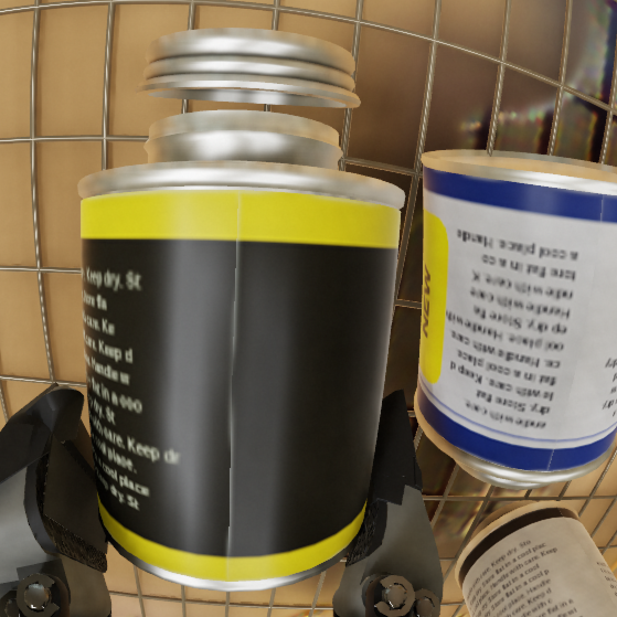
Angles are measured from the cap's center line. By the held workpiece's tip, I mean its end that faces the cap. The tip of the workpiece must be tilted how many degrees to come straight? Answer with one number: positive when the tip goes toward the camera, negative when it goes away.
+12°
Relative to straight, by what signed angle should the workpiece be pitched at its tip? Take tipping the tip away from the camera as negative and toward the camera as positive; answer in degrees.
+12°
